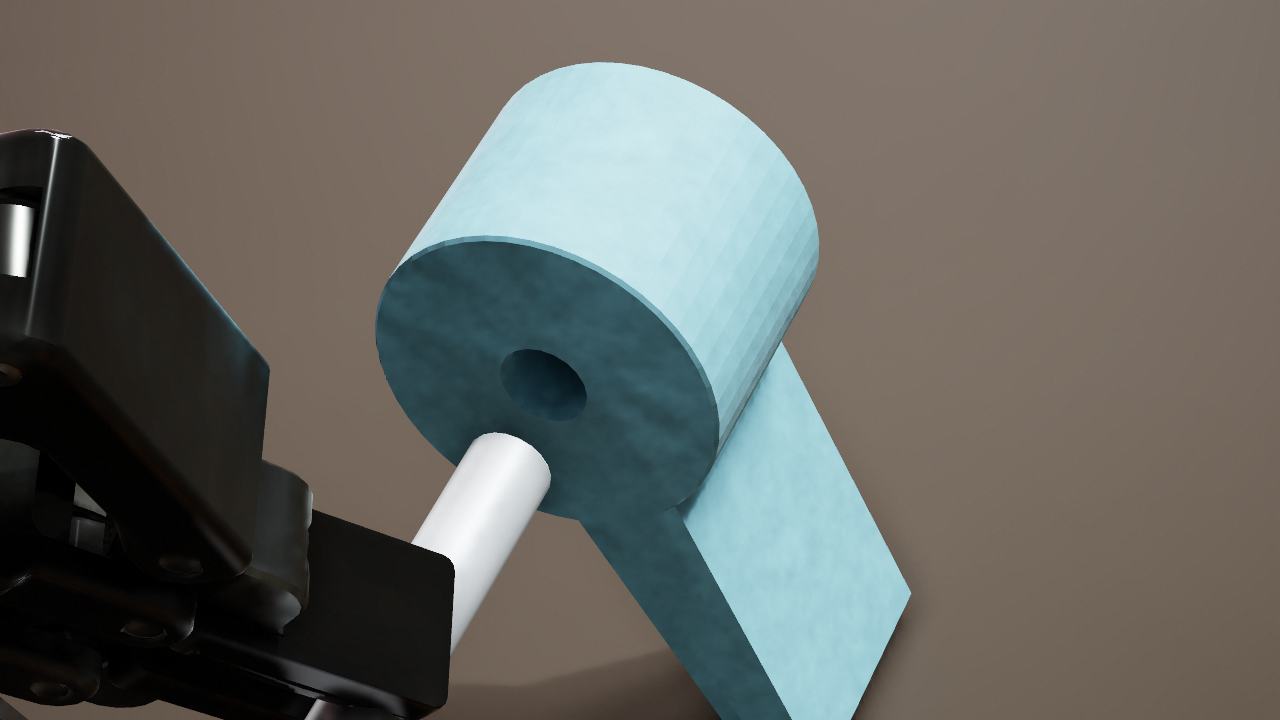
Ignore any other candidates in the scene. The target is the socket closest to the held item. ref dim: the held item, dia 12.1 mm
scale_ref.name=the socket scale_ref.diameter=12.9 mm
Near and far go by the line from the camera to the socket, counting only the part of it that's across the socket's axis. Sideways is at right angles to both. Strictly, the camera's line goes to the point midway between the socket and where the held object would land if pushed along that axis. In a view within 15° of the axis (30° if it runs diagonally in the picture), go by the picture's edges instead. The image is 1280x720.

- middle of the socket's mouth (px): (543, 385)
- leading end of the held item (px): (510, 464)
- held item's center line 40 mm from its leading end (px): (388, 671)
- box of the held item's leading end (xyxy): [469, 431, 551, 498]
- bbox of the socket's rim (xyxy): [500, 349, 586, 421]
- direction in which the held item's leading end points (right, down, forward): [0.37, -0.65, 0.67]
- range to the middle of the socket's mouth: 52.6 cm
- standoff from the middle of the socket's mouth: 12.8 mm
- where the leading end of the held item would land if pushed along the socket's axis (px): (547, 404)

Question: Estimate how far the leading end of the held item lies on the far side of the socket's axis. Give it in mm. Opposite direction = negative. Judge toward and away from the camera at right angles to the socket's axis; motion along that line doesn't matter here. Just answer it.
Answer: 2.9
